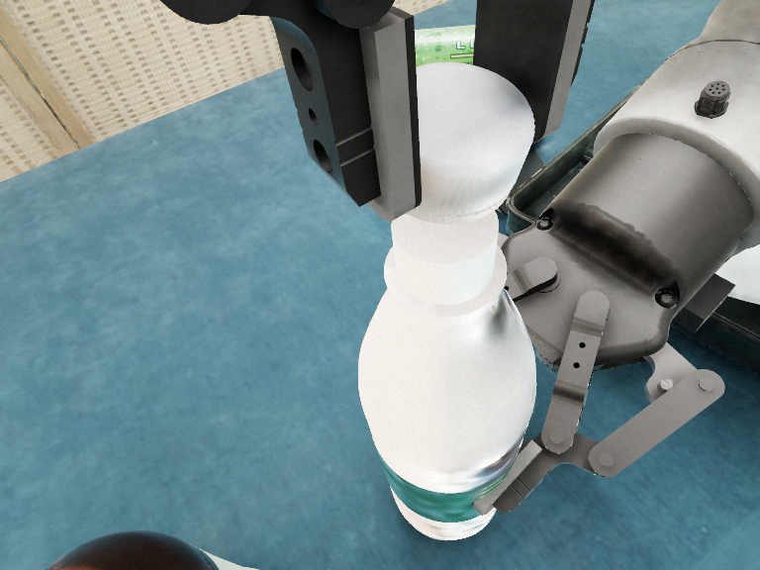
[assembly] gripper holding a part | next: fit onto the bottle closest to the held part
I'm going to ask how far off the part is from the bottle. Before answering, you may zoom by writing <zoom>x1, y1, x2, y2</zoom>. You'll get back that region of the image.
<zoom>280, 0, 590, 310</zoom>
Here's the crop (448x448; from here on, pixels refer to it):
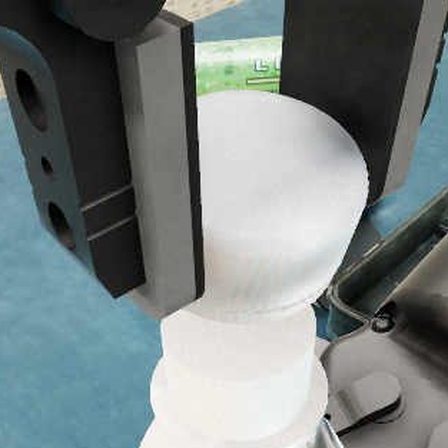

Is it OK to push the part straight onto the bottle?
Not yet. Swing the part's tail end 7.9 degrees to the left and 8.0 degrees away from the viewer, pivoting on its leading end. Shift the part 0.0089 m toward the viewer. Then slide it straight on.
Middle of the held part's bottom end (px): x=235, y=245
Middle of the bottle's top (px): x=237, y=322
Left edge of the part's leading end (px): x=135, y=238
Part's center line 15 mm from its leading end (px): x=250, y=170
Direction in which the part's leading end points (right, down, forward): [-0.02, 0.49, 0.87]
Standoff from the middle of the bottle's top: 0.0086 m
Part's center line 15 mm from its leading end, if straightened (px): x=235, y=161
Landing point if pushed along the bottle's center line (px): x=235, y=285
